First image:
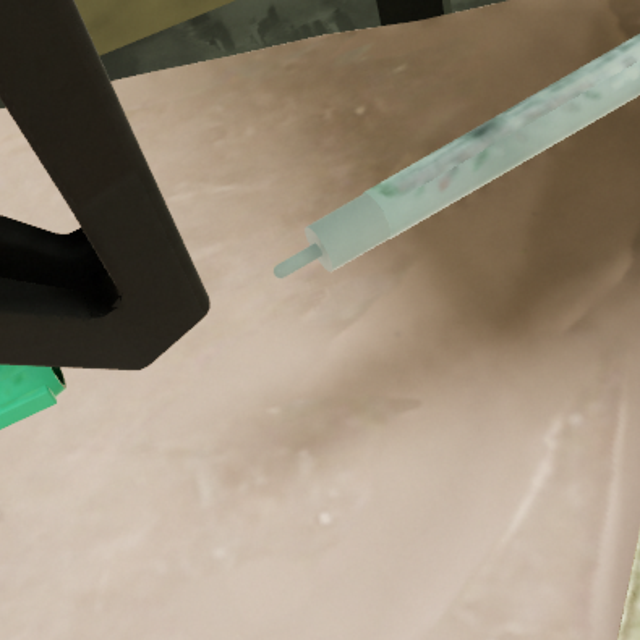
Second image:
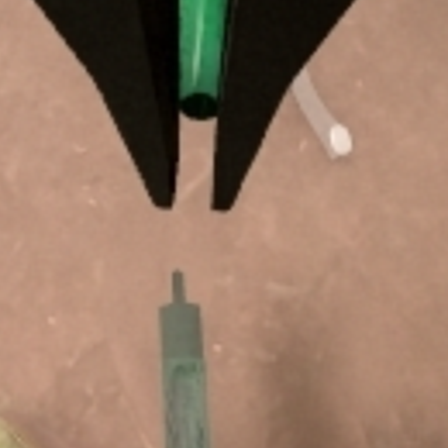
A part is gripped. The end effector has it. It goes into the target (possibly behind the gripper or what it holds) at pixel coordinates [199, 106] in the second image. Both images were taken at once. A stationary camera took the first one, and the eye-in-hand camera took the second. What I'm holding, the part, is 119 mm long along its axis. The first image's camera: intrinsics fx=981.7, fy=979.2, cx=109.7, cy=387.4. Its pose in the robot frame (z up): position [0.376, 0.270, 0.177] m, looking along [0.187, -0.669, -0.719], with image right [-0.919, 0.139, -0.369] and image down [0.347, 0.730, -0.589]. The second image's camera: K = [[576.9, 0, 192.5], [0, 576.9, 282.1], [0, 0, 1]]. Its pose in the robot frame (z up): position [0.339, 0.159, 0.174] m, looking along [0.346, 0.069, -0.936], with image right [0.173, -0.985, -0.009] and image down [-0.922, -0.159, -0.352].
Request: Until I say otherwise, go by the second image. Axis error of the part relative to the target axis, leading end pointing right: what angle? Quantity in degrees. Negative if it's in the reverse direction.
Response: -6.8

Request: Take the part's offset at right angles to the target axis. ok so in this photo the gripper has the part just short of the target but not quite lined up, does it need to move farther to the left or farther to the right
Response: farther to the right

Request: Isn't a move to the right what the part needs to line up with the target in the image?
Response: Yes

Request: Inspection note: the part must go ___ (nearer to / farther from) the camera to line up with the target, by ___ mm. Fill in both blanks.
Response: Nearer to, 1.7 mm
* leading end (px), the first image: (274, 275)
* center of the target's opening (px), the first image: (52, 361)
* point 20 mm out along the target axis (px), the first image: (177, 301)
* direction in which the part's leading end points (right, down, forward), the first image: [-0.87, 0.50, 0.02]
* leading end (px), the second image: (177, 270)
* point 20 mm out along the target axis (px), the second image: (193, 197)
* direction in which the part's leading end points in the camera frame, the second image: [-0.06, -0.94, 0.34]
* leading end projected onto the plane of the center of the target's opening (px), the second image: (189, 111)
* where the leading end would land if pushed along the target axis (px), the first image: (60, 378)

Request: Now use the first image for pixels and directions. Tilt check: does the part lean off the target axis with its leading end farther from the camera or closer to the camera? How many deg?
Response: closer, 5.3 deg

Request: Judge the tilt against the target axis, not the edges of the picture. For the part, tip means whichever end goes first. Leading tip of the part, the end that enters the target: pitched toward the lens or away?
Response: Toward the lens

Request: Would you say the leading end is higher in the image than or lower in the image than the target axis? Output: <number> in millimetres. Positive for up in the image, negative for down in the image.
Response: -2.6
